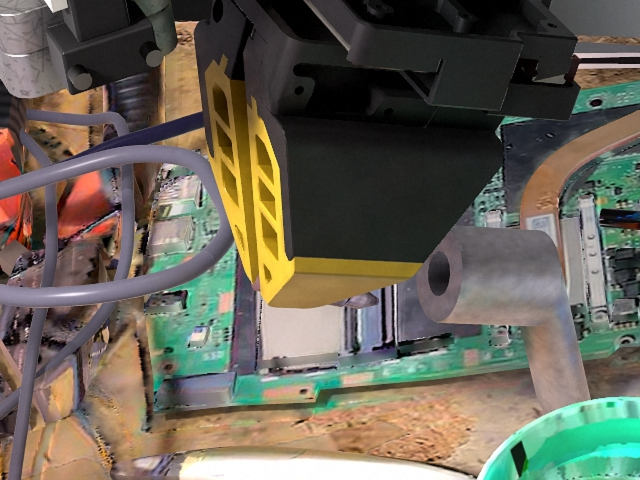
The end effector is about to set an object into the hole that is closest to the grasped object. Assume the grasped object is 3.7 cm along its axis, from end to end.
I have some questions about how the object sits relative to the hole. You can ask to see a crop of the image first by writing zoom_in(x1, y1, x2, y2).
zoom_in(320, 240, 480, 400)
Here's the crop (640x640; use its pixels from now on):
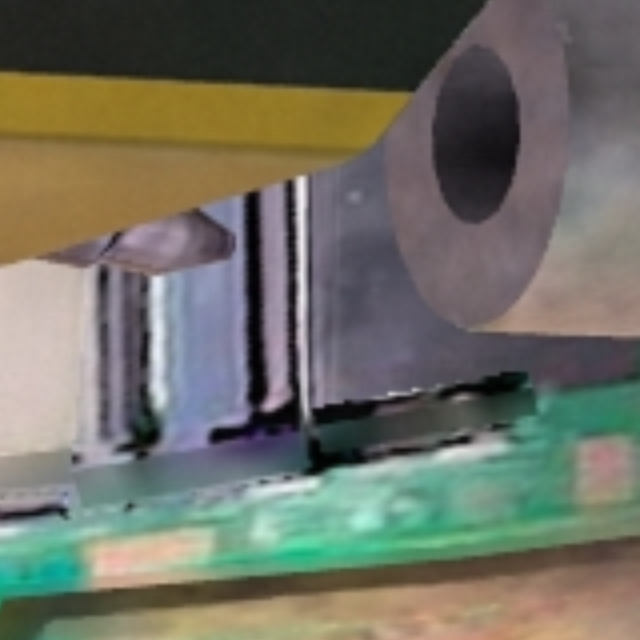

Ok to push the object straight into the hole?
Not yet. Swing the object's back end 7 degrees toward the bottom of the picture and 7 degrees away from the viewer, pivoting on its leading end. Move the object 7.9 mm toward the top of the picture and 4.8 mm toward the viewer. Then guide it straight in.

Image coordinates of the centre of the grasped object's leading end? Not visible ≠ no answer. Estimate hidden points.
(227, 245)

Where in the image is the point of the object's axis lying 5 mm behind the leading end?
(164, 233)

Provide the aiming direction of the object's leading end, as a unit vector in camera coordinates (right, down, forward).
[0.83, 0.17, 0.53]

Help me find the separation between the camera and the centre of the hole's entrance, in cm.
66.4 cm

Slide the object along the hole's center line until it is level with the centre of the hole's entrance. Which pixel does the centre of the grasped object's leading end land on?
(435, 254)

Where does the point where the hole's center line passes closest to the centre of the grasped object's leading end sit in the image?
(266, 124)
